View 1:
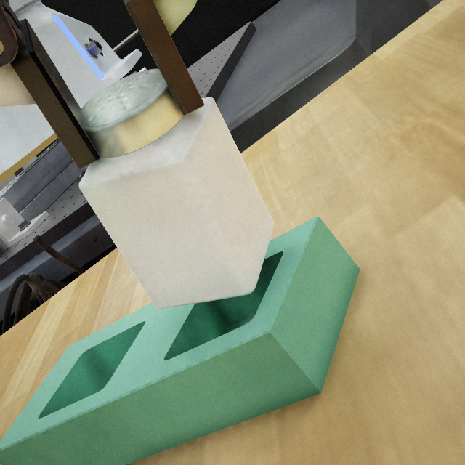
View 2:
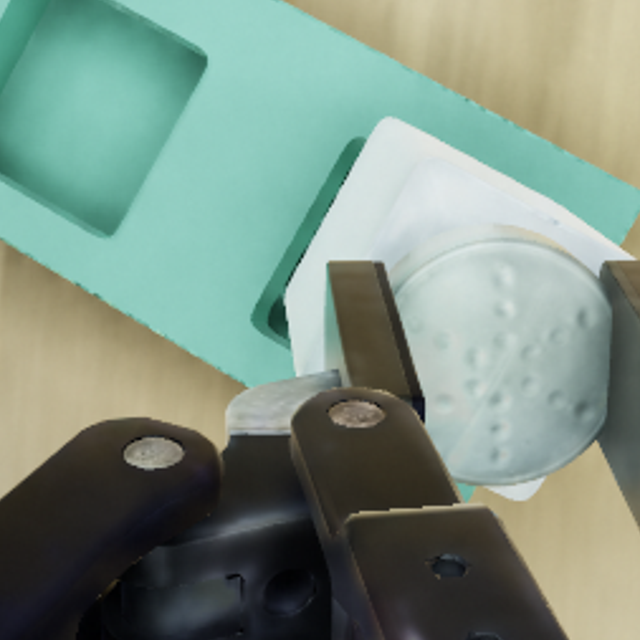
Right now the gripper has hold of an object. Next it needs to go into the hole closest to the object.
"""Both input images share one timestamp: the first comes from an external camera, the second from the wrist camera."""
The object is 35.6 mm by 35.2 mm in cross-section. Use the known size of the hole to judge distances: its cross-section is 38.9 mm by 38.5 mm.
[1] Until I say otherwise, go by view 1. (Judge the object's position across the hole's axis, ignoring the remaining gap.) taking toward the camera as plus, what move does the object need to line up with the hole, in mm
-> +2.8 mm
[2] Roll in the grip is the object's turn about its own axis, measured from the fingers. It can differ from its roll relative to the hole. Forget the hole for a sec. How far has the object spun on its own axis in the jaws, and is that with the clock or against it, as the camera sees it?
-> 28 degrees with the clock
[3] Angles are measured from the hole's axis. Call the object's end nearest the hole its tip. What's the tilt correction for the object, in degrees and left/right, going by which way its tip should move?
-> 9° right
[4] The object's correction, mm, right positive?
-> -6.2 mm
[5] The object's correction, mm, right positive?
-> -6.2 mm
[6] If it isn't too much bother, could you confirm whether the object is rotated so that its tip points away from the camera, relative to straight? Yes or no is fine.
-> Yes
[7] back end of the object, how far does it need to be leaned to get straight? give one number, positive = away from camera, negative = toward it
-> +17°
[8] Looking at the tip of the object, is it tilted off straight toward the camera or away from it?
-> Away
